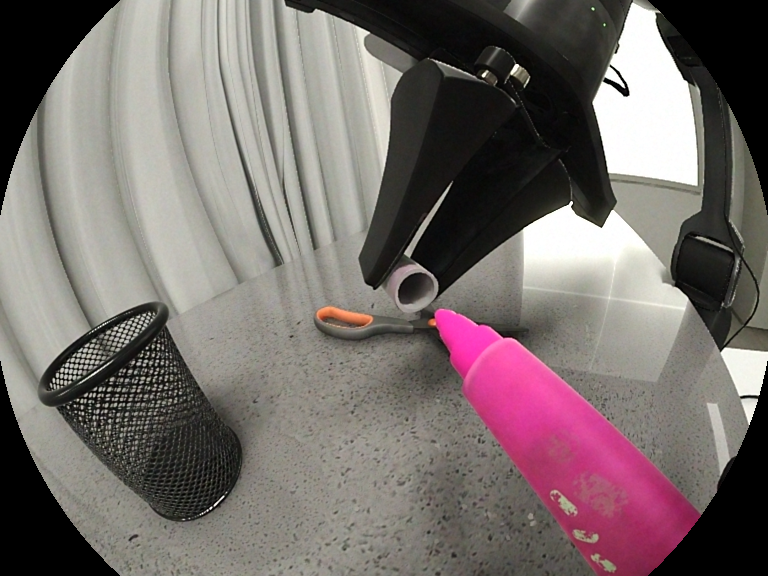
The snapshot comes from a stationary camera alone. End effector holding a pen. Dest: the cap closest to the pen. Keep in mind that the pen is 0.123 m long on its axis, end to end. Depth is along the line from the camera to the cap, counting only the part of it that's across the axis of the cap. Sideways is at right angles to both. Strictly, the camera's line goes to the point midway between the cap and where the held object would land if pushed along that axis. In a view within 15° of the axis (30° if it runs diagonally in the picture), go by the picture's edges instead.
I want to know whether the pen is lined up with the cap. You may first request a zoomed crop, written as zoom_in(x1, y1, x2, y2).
zoom_in(360, 250, 490, 380)
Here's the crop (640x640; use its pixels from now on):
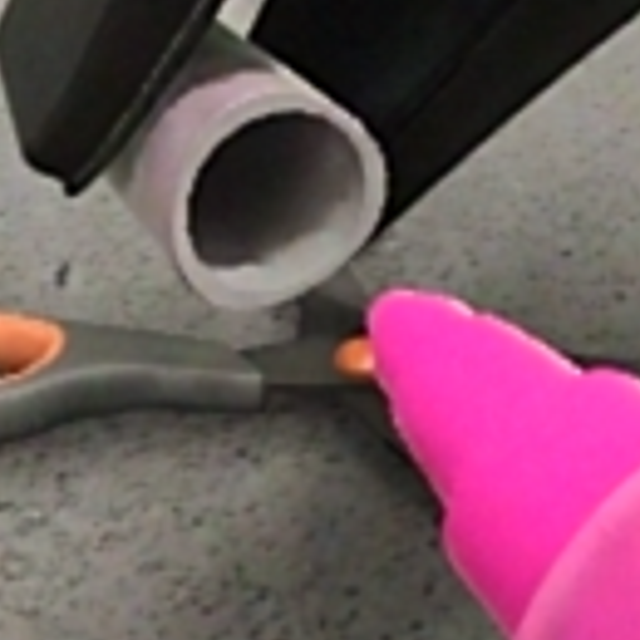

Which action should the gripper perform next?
It's lined up and straight, so push it straight in.

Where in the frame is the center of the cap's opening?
[278, 203]

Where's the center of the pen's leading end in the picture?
[384, 308]

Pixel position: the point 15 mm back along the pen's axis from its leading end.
[532, 459]

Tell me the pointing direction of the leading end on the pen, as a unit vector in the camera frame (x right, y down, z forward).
[-0.29, -0.38, 0.88]

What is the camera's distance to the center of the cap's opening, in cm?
8.4 cm

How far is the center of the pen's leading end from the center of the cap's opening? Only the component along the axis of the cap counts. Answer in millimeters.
15.1 mm

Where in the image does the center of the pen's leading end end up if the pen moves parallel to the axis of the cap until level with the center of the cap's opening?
[274, 200]

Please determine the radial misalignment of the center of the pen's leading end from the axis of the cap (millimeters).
0.4
